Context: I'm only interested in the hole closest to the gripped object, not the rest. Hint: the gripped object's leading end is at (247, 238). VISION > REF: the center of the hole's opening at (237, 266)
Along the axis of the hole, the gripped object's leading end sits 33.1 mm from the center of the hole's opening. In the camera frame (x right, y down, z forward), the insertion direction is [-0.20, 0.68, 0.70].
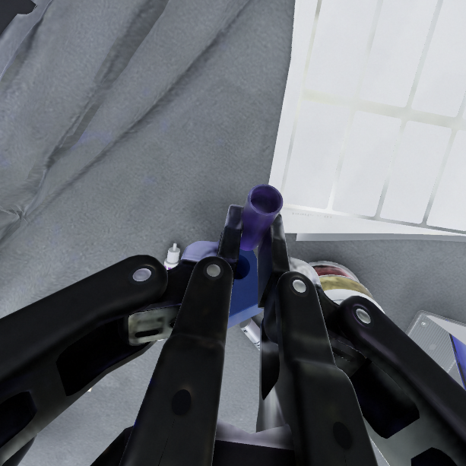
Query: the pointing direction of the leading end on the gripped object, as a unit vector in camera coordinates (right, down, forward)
[-0.19, 0.53, 0.83]

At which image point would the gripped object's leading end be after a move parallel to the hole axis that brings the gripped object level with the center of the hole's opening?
(238, 263)

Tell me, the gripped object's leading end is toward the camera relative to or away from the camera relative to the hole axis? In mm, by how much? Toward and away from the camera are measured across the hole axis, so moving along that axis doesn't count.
Away, 2 mm

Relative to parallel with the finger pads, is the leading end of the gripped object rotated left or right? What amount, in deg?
Right, 0.4 degrees

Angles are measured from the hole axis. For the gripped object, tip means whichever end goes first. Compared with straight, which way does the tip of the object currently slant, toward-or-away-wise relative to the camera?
Away from the camera

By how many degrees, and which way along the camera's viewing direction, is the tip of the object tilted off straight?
11.2° away from the camera

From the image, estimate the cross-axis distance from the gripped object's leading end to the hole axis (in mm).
2 mm
